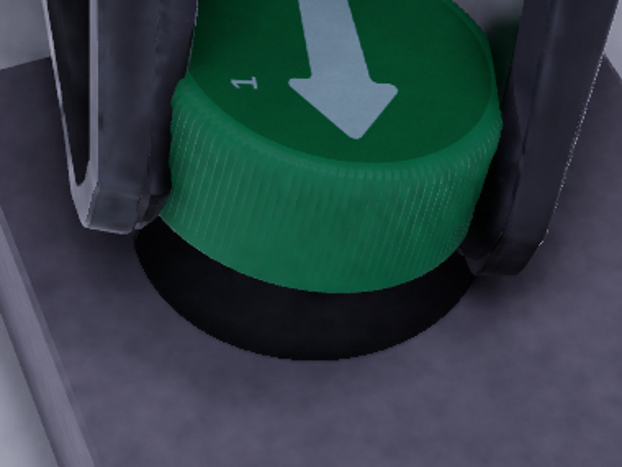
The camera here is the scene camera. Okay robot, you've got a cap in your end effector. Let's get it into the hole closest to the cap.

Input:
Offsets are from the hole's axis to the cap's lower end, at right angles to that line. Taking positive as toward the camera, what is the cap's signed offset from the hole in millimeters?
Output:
+2.8 mm
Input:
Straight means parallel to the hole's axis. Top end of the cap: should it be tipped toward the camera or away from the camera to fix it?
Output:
toward
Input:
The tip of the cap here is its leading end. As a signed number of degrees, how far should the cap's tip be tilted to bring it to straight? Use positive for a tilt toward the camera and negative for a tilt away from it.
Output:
-8°
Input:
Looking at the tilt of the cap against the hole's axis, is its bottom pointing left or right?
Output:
Left
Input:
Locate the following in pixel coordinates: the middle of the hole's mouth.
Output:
[308, 214]
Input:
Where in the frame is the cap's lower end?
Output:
[302, 164]
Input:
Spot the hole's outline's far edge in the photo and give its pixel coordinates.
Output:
[315, 81]
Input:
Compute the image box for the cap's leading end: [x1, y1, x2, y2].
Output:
[127, 48, 475, 294]
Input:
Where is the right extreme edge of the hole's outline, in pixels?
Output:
[488, 223]
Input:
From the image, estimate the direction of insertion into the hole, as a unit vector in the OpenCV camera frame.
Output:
[0.01, 0.65, 0.76]
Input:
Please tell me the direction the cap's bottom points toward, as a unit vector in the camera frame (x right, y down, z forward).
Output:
[-0.17, 0.73, 0.66]
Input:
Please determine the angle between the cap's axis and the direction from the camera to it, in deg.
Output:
49°
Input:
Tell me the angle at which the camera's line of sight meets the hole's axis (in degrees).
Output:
39°
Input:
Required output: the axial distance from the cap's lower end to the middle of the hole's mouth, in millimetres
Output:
10.1 mm
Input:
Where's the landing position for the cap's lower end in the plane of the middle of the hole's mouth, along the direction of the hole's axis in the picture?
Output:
[299, 238]
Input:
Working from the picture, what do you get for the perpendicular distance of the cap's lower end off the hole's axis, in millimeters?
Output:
2.9 mm
